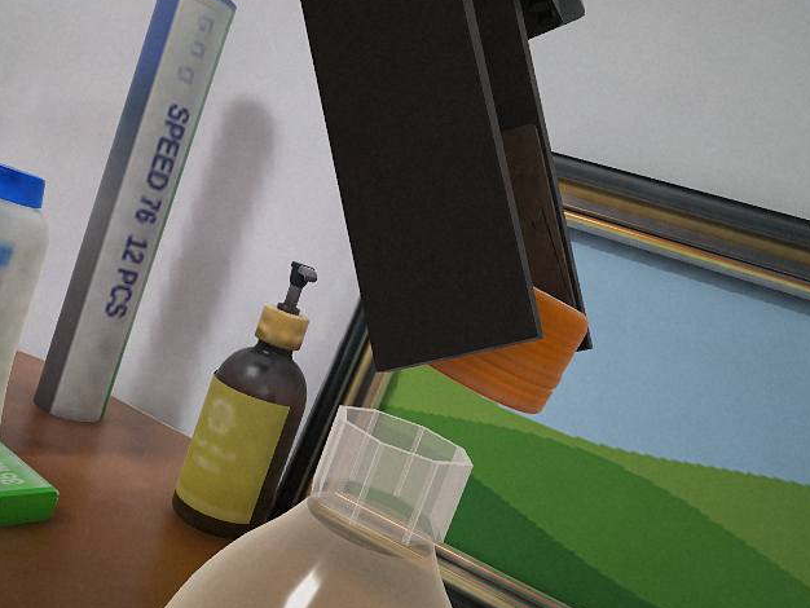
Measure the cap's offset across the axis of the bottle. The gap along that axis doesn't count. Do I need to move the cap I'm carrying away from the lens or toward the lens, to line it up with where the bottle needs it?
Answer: I need to move it toward the lens.
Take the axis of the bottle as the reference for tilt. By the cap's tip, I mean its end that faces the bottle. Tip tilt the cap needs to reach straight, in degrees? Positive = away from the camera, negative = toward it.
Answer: -3°
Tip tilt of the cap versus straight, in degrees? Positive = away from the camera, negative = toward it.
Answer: +3°
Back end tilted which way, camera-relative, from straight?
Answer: Toward the camera.
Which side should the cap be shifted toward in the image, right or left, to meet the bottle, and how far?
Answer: Left, 5 mm
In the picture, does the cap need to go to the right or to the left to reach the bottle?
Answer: It needs to go to the left.
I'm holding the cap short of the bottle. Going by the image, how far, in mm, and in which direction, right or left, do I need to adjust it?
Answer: 5 mm, left
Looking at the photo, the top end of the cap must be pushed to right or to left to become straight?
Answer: left
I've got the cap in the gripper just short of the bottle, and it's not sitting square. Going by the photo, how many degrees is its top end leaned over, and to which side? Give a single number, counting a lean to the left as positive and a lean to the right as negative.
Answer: -9°
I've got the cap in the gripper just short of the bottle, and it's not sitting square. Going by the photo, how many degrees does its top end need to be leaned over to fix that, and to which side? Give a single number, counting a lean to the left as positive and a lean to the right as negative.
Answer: 9°
